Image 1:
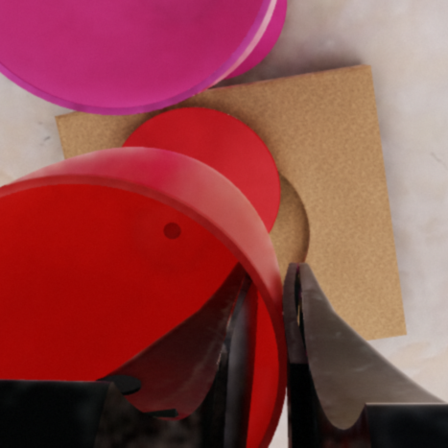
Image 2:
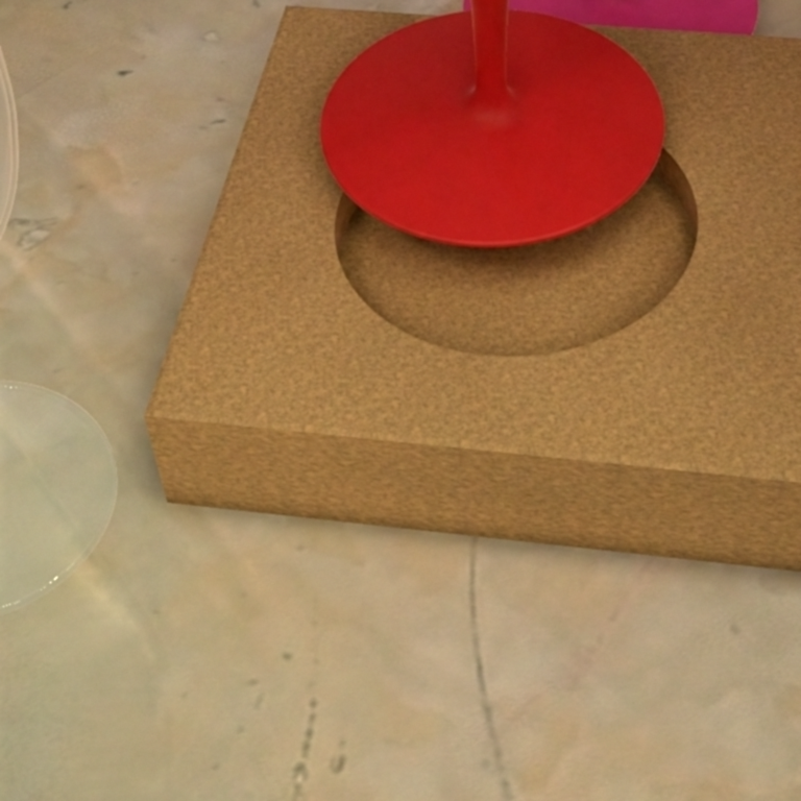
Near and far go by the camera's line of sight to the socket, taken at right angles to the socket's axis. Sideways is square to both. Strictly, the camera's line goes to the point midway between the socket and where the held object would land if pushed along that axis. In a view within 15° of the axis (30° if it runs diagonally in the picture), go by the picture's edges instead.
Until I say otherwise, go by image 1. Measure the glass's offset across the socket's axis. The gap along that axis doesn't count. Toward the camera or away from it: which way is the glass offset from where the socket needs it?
Toward

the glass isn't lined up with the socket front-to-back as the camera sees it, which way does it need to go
back, away from the camera

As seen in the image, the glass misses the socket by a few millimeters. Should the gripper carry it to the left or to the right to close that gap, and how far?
To the right, 22 mm
